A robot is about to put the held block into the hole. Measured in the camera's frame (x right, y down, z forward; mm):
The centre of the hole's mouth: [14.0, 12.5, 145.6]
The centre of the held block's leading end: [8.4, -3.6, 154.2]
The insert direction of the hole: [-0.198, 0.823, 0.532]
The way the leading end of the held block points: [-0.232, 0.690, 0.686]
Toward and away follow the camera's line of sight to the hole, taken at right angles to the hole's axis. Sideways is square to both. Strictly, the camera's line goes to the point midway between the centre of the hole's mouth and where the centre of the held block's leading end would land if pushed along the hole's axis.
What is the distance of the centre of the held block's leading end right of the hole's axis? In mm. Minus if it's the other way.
-10.6

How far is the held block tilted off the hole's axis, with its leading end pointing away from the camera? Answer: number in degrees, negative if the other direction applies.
+11

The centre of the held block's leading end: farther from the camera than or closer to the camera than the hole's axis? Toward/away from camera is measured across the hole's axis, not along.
Farther

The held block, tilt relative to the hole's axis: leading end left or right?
Left
